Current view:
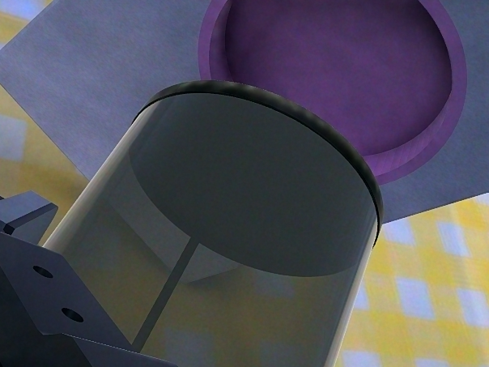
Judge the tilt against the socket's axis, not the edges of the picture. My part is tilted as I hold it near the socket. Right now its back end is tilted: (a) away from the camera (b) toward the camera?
a
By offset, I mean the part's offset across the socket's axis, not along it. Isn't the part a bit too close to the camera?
No
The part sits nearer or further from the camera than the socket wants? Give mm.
Further, 16.0 mm.
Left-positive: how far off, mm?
4.0 mm
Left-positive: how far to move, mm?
-4.0 mm
